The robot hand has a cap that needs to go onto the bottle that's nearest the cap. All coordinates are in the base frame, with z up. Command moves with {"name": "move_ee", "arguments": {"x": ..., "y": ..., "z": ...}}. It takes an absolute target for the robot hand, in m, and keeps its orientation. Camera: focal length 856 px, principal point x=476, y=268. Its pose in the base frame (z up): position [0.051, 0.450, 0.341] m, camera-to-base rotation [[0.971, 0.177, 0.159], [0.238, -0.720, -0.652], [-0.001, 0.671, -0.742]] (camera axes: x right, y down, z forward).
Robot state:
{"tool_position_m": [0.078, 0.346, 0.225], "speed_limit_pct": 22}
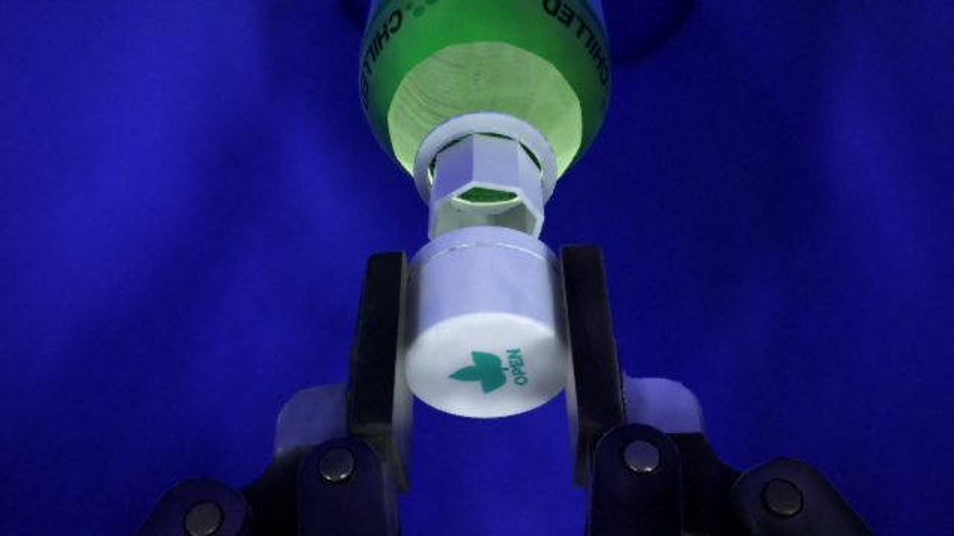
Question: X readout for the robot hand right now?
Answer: 0.078

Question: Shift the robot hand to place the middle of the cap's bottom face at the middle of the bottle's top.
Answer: {"name": "move_ee", "arguments": {"x": 0.079, "y": 0.342, "z": 0.204}}

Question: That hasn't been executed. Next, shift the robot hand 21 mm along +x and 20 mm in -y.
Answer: {"name": "move_ee", "arguments": {"x": 0.099, "y": 0.326, "z": 0.225}}
